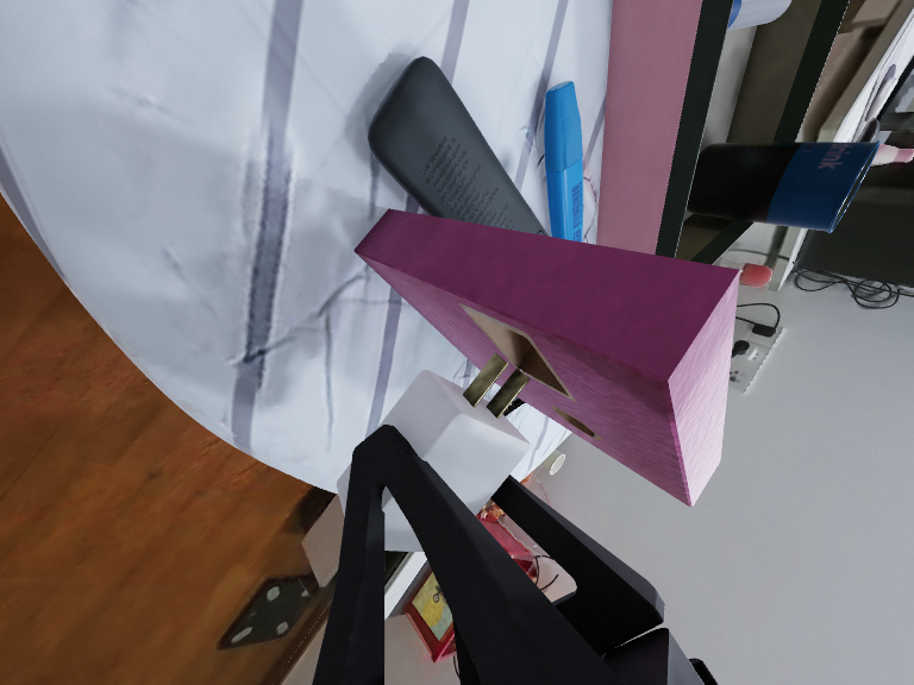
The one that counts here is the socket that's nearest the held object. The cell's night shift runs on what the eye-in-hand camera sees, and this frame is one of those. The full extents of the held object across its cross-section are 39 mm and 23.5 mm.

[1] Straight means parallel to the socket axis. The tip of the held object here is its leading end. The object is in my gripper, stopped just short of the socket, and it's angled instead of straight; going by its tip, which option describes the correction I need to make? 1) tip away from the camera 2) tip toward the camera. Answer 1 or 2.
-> 1
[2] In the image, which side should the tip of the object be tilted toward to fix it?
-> Left
